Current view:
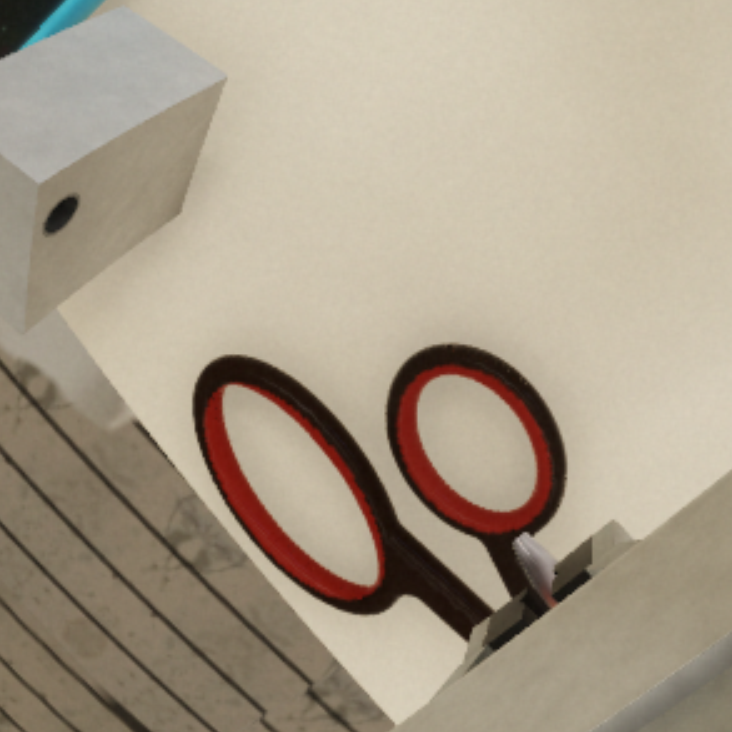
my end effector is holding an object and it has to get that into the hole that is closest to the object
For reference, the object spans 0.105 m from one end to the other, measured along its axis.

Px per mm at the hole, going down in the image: 4.9
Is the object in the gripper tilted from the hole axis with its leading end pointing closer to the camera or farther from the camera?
Farther
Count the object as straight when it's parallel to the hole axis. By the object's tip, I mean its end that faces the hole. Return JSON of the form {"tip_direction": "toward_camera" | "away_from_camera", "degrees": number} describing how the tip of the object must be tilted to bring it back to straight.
{"tip_direction": "toward_camera", "degrees": 14.3}
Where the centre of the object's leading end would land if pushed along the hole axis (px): (70, 193)
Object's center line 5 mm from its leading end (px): (534, 557)
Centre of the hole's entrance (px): (61, 214)
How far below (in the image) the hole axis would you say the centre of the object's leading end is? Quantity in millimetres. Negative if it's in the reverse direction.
-4
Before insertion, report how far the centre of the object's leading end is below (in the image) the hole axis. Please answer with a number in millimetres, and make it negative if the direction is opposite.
-4
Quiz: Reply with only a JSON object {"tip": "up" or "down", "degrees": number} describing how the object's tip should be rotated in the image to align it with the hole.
{"tip": "down", "degrees": 14.4}
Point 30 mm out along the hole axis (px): (163, 294)
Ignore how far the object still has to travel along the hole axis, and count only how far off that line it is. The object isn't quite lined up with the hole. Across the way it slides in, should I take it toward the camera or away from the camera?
away
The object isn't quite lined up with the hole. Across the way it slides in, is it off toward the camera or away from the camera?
toward
